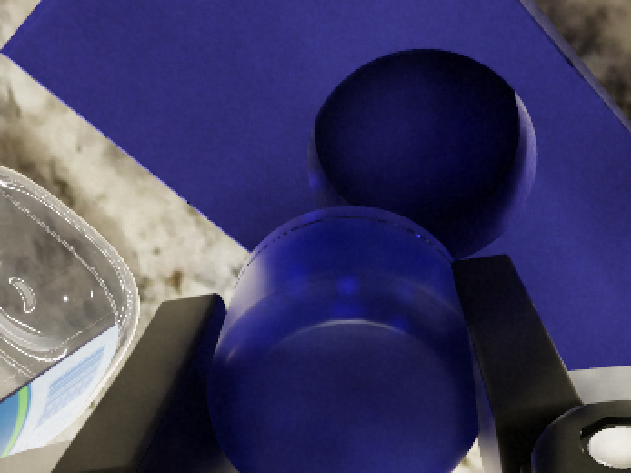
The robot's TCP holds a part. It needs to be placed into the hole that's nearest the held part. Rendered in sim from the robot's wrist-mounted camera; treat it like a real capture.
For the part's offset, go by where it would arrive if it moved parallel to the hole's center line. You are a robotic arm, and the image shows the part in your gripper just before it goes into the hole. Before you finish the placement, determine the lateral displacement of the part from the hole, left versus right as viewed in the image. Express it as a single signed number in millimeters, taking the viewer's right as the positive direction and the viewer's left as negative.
-10.4 mm

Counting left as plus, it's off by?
10.4 mm

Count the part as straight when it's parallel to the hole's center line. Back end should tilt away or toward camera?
away

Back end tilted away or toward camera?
toward

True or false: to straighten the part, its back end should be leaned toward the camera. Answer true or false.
false

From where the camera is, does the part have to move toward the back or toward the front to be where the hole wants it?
front

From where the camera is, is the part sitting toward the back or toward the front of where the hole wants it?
back

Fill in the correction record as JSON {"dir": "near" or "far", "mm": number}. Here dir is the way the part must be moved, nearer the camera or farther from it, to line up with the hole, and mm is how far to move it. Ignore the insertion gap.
{"dir": "near", "mm": 15.6}
